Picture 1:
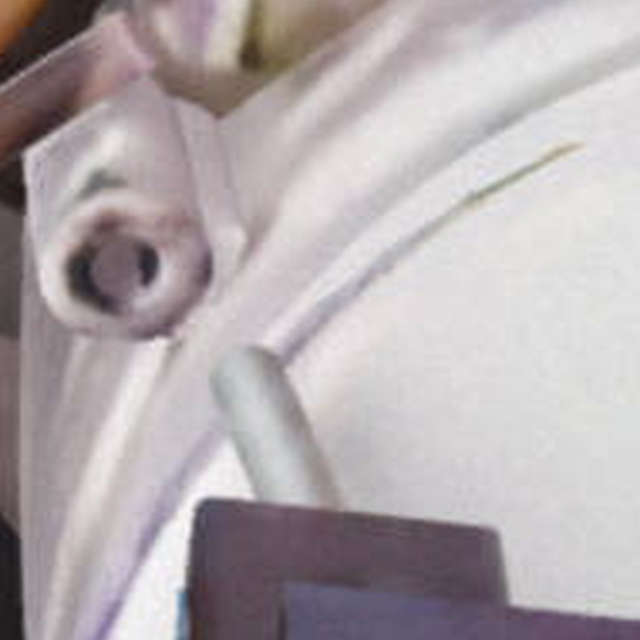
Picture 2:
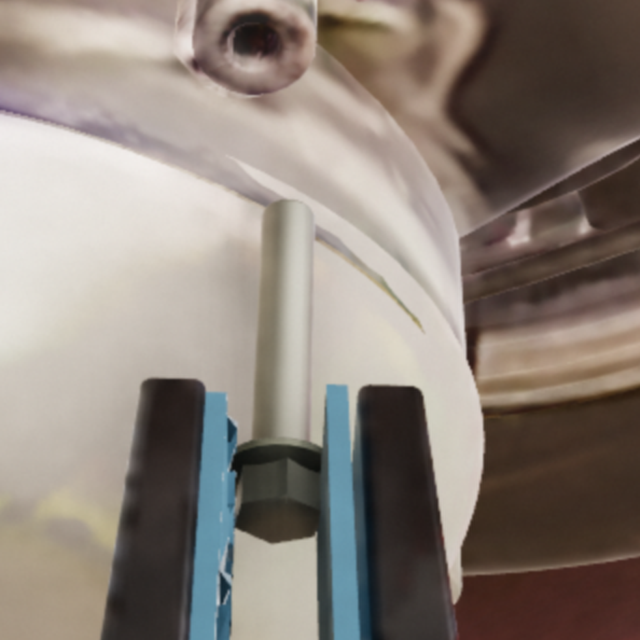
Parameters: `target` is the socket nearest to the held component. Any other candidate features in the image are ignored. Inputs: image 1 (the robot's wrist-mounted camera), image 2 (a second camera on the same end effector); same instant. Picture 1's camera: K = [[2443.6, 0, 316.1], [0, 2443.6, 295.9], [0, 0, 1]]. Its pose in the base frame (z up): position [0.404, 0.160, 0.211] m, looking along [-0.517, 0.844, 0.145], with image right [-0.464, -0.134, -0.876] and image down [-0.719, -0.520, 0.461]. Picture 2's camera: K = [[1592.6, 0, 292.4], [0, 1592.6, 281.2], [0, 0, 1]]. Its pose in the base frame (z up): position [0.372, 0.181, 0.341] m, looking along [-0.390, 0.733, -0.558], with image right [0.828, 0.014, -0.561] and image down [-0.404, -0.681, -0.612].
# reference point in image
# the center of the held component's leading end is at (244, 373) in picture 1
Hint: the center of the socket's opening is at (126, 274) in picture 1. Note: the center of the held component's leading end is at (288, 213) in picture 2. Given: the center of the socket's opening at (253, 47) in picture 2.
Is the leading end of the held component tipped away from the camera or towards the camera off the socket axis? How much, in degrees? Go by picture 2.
Towards, 7°
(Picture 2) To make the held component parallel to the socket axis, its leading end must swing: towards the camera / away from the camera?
Away
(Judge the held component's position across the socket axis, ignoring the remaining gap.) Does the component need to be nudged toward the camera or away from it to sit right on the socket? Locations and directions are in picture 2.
Toward it
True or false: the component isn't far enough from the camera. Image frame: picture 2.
False
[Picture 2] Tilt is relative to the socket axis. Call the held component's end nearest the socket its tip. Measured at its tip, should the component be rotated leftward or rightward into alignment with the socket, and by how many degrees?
Rightward, 2°
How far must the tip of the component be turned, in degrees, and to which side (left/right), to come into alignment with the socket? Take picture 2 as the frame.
2 degrees, right
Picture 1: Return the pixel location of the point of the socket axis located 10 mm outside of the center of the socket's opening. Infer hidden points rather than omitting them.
(137, 340)
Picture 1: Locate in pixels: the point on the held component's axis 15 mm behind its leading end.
(295, 487)
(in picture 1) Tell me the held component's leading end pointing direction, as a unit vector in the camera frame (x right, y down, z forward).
[-0.27, -0.53, 0.81]
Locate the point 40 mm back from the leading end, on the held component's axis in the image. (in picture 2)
(278, 523)
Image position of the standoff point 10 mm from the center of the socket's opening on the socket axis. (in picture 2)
(248, 98)
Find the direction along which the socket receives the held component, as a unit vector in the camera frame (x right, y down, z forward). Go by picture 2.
[0.05, -0.69, 0.72]
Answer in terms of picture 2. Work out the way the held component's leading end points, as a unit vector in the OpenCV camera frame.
[0.02, -0.77, 0.63]
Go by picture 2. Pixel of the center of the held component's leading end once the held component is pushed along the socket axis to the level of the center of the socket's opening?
(297, 94)
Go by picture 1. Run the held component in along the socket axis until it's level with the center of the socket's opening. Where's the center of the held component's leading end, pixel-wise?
(211, 223)
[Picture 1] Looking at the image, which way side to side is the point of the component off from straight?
Left
